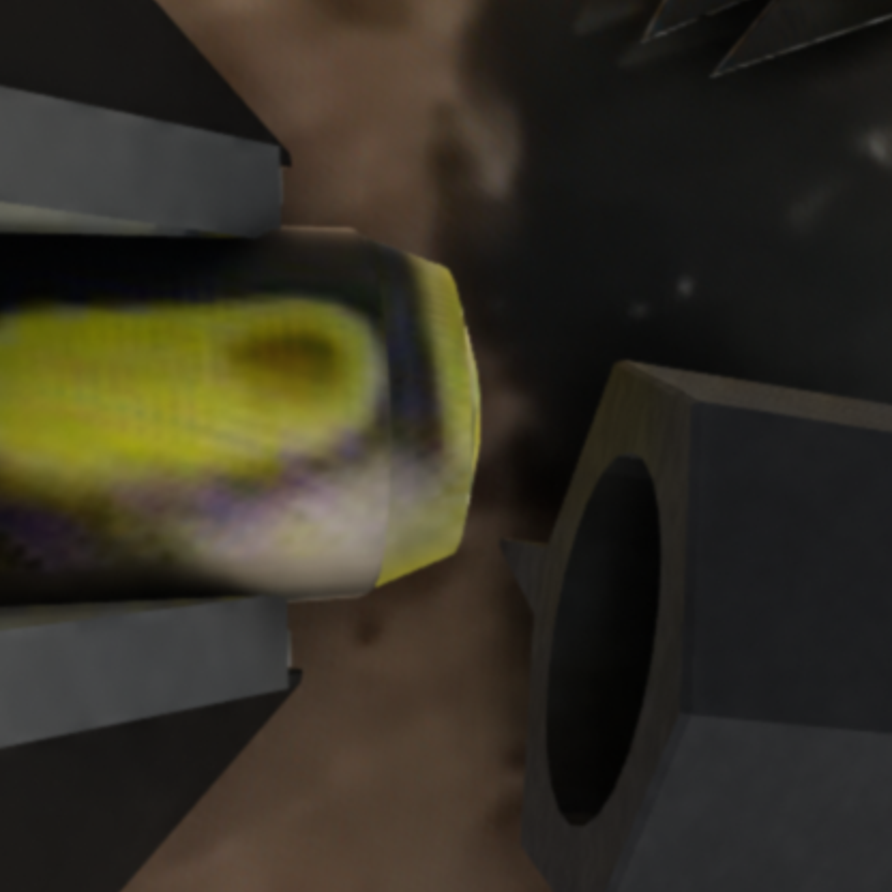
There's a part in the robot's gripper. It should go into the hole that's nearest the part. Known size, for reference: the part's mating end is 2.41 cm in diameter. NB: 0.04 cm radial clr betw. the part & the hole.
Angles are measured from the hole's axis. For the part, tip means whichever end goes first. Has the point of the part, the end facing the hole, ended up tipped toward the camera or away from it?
Toward the camera
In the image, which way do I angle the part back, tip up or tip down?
Tip down
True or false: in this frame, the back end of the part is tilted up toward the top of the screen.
False
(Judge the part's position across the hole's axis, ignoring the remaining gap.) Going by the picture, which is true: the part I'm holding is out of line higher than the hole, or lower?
higher
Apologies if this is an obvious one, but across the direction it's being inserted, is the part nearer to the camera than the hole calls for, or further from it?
further
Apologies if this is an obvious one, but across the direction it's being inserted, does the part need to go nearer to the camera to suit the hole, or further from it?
nearer
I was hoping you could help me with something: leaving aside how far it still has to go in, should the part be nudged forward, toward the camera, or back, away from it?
forward
